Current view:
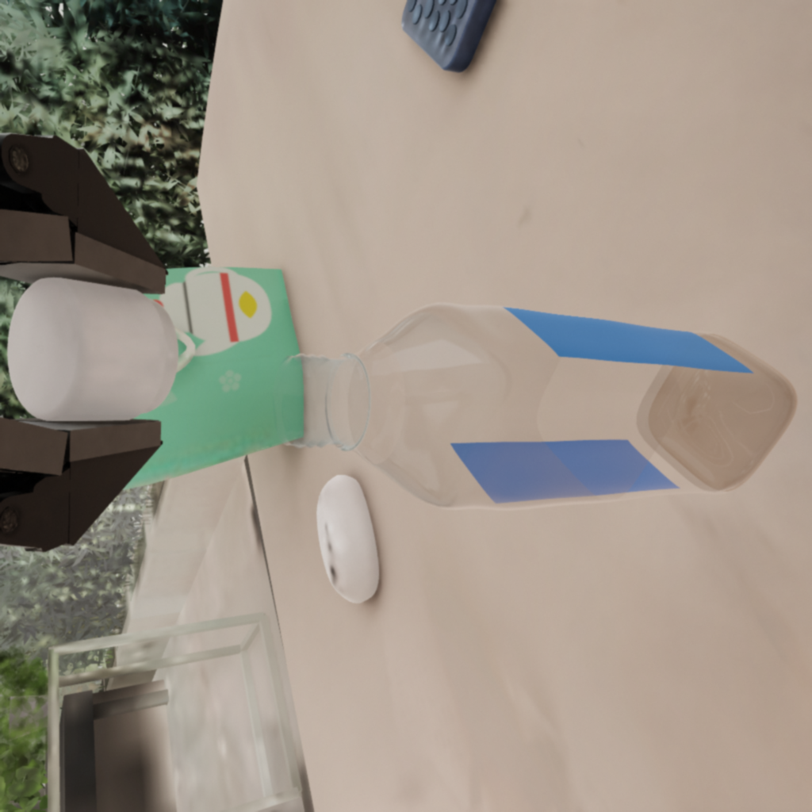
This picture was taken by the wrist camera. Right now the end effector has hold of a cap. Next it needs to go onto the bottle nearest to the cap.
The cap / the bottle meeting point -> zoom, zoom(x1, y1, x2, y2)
zoom(0, 170, 440, 610)
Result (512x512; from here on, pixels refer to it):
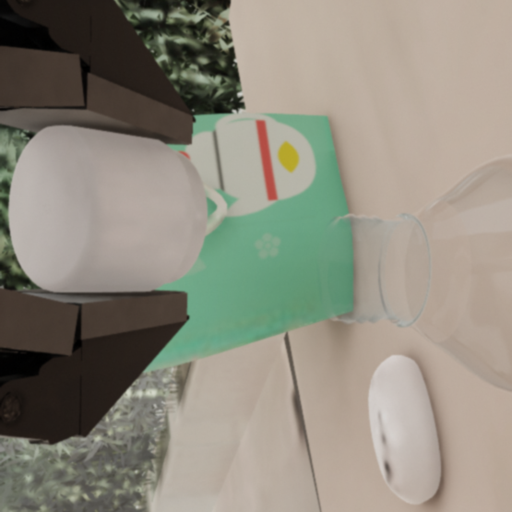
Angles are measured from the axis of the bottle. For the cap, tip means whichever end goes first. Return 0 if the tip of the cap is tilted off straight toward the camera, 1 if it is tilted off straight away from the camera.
1
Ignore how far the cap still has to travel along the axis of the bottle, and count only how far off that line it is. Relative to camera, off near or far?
Far
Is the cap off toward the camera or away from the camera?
away from the camera
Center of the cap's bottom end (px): [164, 216]
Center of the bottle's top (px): [343, 268]
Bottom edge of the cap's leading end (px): [162, 284]
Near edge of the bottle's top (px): [364, 271]
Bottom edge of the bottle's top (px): [341, 323]
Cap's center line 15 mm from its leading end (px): [97, 211]
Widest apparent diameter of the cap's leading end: 135 px
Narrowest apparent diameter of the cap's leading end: 83 px
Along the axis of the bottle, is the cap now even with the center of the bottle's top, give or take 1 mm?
No
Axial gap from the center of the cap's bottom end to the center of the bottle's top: 40 mm
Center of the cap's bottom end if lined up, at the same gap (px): [164, 264]
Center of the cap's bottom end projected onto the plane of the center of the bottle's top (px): [342, 226]
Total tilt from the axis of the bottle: 27°
